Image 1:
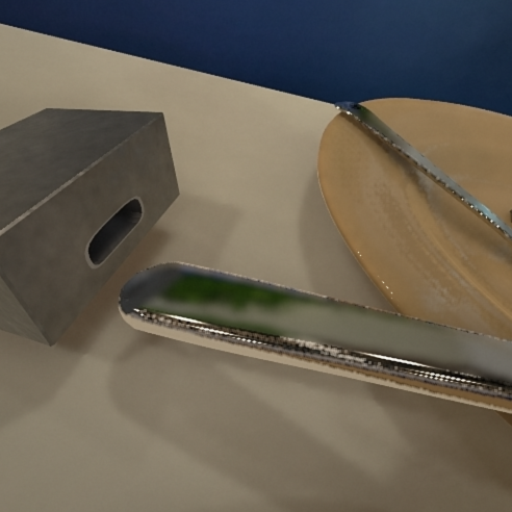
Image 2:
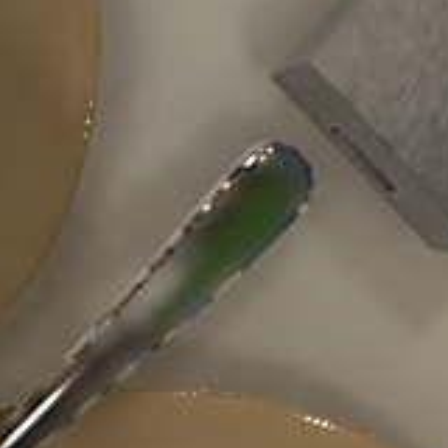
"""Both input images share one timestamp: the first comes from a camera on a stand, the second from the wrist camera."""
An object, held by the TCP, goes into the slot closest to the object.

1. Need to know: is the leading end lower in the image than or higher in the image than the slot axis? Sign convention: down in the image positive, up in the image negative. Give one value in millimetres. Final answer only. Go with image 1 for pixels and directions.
11.8
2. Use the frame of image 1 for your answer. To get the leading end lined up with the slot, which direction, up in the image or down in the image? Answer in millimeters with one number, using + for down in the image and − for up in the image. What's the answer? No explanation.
-11.8
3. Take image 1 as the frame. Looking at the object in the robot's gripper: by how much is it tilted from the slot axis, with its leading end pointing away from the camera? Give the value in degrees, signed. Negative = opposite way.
1
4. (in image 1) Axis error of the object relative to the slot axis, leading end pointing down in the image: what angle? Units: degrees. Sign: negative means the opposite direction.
0
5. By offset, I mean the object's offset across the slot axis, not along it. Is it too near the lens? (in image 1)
Yes
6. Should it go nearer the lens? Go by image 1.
No
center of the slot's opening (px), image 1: [117, 228]
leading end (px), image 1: [130, 285]
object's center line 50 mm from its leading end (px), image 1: [377, 343]
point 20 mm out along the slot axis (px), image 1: [194, 241]
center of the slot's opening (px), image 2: [363, 159]
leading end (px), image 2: [299, 155]
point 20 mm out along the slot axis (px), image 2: [304, 227]
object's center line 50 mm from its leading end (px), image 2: [141, 320]
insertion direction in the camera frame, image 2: [0.70, -0.71, 0.07]
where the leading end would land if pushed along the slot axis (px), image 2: [322, 129]
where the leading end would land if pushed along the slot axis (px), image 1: [100, 278]
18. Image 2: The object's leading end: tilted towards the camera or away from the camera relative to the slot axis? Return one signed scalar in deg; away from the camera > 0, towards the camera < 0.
1
